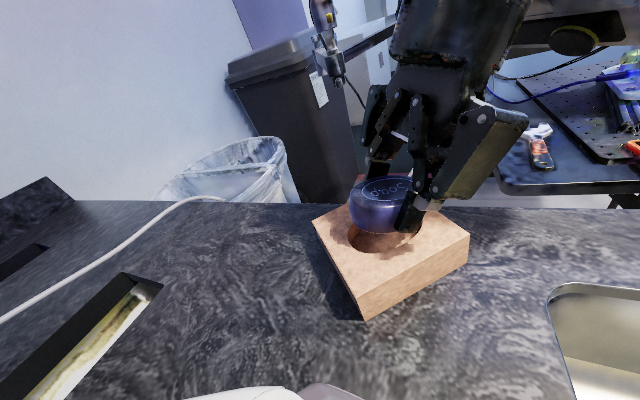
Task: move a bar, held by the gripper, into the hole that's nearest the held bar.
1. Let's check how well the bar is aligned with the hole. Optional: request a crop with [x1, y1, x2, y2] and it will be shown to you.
[310, 150, 450, 290]
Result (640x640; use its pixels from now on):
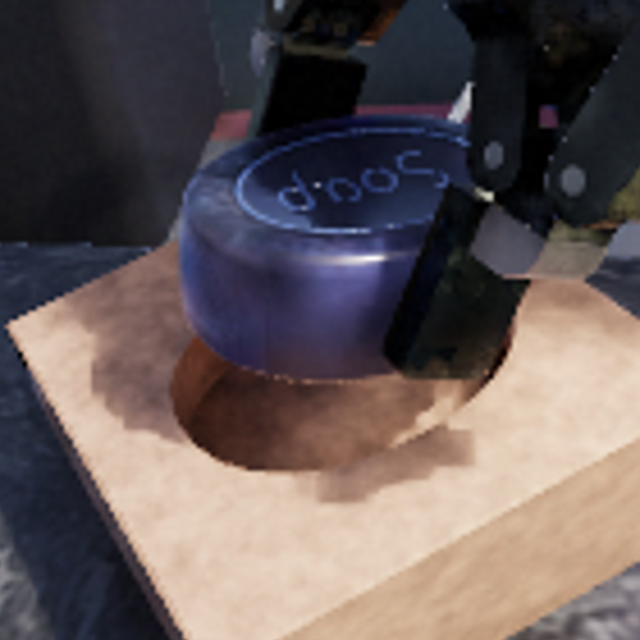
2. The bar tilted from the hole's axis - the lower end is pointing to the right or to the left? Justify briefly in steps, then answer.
Lower end at (349, 294)
20 mm back along its center line: (359, 215)
If it were straight, that would be at (337, 223)
The difference has a component of 23.3 px to the right
At about 5.13 px/mm, that's 23.3 / 5.13 = 4.5 mm
Its back end leans asin(4.5 / 20) = 13° that way, so its lower end points to the left
Answer: Left
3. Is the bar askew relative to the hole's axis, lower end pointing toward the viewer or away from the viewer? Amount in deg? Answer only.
Toward, 6°
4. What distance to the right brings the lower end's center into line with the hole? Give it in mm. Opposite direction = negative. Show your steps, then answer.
Lower end at (349, 294), hole at (337, 350)
Gap along the axis ≈ 13.5 mm
Pushed straight in, it lands at (357, 339)
Its miss has a component of 22.4 px to the right
Scale that way ≈ 4.7 px/mm
Offset = 22.4 / 4.7 = 4.8 mm
Answer: -4.8
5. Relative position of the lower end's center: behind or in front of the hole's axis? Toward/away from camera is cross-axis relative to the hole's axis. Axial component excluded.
Behind
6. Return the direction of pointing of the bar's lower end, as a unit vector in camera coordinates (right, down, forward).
[0.06, 0.84, 0.55]
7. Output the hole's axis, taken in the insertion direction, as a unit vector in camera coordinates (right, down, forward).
[0.29, 0.76, 0.58]
